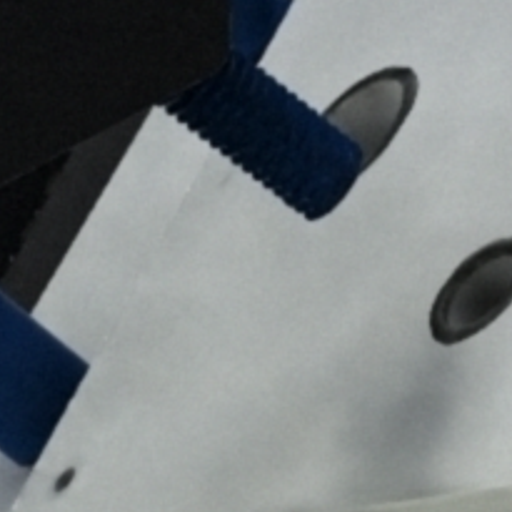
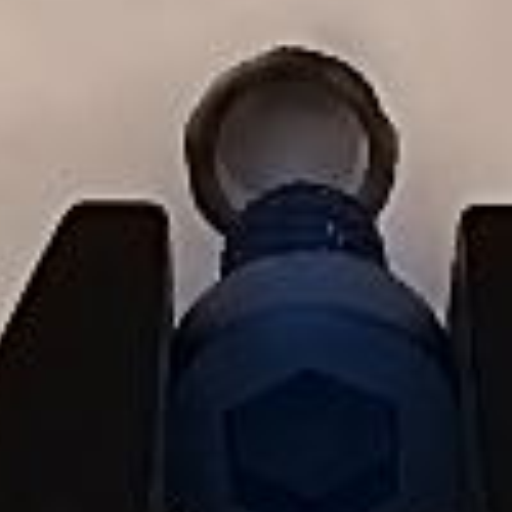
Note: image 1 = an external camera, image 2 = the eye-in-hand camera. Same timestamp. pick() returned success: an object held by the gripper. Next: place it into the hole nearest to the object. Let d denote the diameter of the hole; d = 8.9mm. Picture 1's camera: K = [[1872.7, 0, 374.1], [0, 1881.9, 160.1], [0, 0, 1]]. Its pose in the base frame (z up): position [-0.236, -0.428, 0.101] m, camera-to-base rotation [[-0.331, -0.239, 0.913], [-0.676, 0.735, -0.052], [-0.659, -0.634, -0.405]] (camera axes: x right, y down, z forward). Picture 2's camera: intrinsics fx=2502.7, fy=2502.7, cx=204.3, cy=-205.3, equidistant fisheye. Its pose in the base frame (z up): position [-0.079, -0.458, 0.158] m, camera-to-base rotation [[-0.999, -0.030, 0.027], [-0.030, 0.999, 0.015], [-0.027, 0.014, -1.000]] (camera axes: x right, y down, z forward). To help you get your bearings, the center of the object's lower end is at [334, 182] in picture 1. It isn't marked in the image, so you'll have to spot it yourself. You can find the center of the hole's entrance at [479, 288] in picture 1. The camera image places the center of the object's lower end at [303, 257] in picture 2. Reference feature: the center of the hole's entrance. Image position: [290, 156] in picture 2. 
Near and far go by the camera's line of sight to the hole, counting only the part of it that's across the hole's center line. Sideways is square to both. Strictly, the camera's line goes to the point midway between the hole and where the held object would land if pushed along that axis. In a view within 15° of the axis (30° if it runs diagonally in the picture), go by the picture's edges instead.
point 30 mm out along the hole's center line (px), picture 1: [263, 81]
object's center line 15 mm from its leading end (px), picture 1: [208, 86]
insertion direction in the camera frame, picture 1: [0.66, 0.63, 0.40]
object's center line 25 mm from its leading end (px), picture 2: [310, 431]
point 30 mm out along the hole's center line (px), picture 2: [295, 259]
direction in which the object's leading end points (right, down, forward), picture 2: [0.03, -0.11, 0.99]
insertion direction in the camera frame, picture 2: [0.03, -0.01, 1.00]
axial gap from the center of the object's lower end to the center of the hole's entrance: 18.7 mm
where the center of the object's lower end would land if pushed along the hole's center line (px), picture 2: [299, 193]
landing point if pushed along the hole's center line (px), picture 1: [466, 307]

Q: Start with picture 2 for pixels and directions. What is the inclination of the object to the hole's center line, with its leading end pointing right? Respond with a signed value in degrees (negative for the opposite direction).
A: -0.1

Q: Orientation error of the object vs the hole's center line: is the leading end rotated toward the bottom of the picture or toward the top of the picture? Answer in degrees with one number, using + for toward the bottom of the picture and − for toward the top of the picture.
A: -5.4

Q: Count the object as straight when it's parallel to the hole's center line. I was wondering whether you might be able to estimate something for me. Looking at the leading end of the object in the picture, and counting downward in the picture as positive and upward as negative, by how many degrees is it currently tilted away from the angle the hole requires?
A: -5.4°

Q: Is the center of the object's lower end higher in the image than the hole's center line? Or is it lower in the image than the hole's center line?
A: lower

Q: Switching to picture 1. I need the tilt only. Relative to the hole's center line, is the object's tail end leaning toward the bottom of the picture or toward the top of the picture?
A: down
